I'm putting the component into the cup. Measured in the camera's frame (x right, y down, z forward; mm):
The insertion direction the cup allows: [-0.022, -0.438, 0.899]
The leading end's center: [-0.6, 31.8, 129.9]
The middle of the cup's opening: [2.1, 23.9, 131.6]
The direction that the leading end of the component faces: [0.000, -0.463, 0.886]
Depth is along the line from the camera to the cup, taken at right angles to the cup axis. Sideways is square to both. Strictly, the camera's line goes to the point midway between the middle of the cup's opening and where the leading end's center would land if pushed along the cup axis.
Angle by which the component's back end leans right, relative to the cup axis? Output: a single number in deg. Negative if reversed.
-1.3
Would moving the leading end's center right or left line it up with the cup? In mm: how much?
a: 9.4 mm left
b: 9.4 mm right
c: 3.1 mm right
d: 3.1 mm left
c
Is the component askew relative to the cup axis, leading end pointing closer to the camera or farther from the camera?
Closer
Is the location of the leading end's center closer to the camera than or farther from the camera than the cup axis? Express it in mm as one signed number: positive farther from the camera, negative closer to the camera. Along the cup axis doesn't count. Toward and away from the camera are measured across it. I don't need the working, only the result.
6.2
